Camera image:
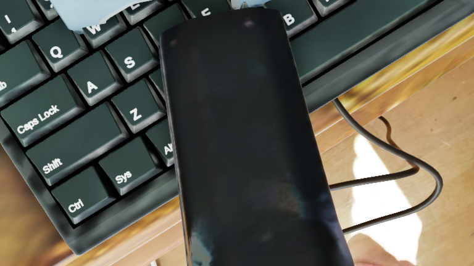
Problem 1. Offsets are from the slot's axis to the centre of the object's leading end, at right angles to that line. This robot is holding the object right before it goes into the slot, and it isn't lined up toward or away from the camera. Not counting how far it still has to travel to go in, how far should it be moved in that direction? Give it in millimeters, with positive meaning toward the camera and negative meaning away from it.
-6.4 mm
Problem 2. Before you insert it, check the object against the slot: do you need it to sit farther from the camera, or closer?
Farther
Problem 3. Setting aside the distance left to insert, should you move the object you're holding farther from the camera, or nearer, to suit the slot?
Farther
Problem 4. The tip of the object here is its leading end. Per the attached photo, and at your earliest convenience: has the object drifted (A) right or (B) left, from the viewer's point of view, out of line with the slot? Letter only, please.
A
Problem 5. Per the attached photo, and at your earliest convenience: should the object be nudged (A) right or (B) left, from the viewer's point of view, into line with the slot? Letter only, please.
B
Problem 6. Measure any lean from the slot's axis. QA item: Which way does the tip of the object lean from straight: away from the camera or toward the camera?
The tip leans 3° toward the camera.
